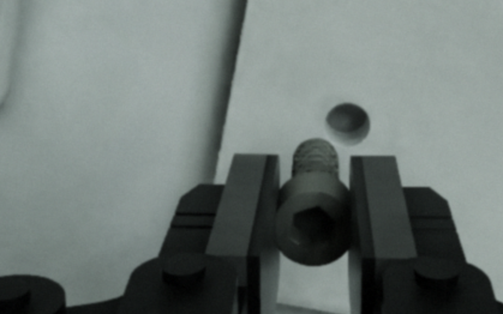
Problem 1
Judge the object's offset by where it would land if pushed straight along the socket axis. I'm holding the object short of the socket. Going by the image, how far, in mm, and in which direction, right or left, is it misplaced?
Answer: 6.0 mm, left
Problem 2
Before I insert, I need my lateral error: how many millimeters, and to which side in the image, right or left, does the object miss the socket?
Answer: 6.0 mm, left
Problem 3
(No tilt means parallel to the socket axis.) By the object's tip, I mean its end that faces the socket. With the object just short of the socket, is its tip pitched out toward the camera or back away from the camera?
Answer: Out toward the camera
